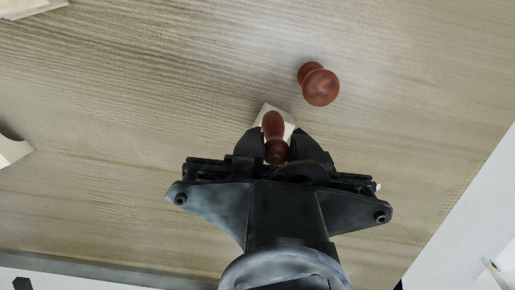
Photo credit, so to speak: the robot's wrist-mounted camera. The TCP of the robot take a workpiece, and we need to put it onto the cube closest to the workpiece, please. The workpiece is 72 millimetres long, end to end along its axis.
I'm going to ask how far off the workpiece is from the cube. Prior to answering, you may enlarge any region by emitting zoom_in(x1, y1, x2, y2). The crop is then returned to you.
zoom_in(210, 60, 320, 170)
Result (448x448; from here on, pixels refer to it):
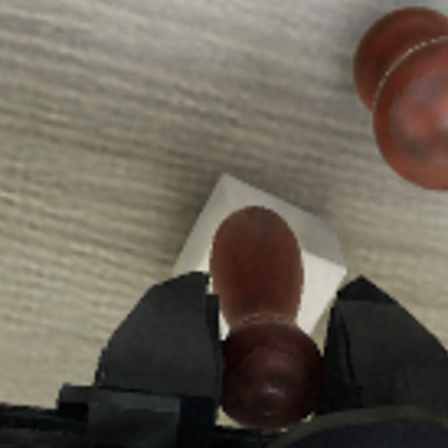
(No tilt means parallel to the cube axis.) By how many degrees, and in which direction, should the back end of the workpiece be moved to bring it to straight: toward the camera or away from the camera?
3°, away from the camera
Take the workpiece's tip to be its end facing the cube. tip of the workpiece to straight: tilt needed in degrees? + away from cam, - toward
-3°
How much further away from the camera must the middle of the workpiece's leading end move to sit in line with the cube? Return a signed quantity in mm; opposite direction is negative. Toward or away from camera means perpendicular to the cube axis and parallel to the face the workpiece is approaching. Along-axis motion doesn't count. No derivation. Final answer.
13.6
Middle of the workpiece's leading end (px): x=253, y=243
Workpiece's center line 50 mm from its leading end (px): x=264, y=339
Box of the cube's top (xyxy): [169, 214, 349, 374]
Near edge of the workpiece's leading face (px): x=249, y=204
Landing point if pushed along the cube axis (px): x=253, y=240
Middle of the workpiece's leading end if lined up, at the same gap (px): x=258, y=300
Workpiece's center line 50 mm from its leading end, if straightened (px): x=265, y=351
